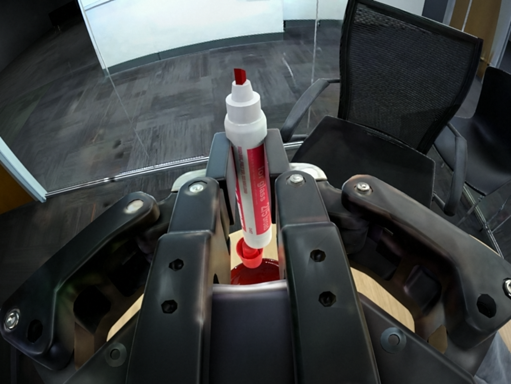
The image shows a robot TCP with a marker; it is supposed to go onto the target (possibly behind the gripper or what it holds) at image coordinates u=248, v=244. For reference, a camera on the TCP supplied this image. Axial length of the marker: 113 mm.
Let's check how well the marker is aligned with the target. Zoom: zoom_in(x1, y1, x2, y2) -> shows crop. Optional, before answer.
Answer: zoom_in(200, 180, 300, 280)
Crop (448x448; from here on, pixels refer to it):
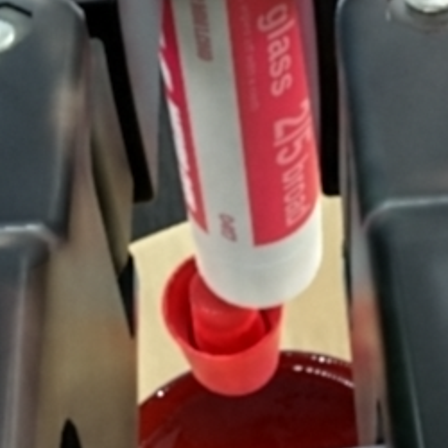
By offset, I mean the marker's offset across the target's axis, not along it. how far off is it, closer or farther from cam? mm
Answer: farther, 2.6 mm
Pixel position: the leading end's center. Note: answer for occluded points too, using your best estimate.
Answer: [259, 255]
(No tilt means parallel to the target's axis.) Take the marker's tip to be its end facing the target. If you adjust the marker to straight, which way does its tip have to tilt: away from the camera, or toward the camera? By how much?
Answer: Away from the camera, 4 degrees
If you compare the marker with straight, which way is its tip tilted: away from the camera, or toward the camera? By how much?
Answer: Toward the camera, 4 degrees
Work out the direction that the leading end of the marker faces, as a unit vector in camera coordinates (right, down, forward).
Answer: [0.06, 0.65, 0.76]
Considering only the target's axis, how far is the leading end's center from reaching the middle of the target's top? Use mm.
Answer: 2.9 mm
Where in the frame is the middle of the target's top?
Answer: [219, 287]
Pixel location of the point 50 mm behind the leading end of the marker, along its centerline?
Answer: [234, 28]
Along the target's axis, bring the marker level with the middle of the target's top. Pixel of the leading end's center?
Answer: [260, 263]
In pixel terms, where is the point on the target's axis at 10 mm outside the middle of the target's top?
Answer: [212, 257]
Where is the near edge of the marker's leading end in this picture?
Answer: [269, 308]
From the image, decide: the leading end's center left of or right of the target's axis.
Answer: right
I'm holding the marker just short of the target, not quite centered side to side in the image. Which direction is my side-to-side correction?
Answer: Leftward.
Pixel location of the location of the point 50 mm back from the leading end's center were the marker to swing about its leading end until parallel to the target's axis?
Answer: [230, 53]
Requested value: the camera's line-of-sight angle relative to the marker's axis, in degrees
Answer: 30°
